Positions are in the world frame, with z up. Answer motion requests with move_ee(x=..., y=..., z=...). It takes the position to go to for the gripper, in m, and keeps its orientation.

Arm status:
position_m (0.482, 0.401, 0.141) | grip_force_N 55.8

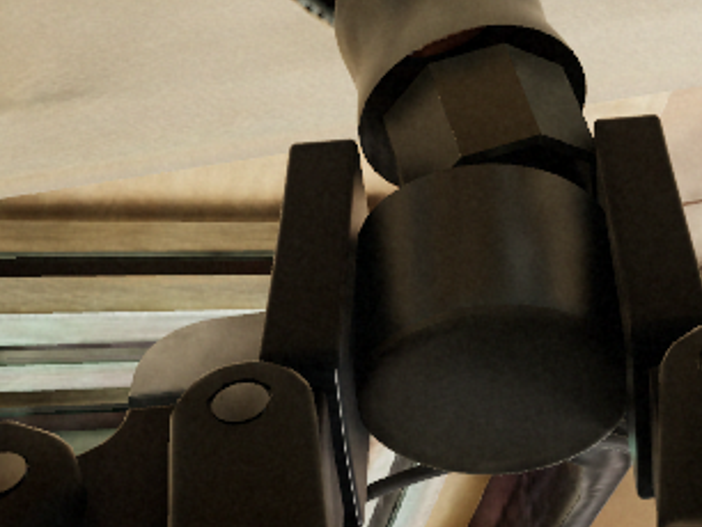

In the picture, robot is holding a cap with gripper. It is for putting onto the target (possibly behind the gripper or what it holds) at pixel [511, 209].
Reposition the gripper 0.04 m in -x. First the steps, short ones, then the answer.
Now at (0.482, 0.401, 0.141)
Move by (-0.040, 0.000, 0.000)
x: 0.482 - 0.040 = 0.442
y: 0.401 + 0.000 = 0.401
z: 0.141 + 0.000 = 0.141
=> move_ee(x=0.442, y=0.401, z=0.141)
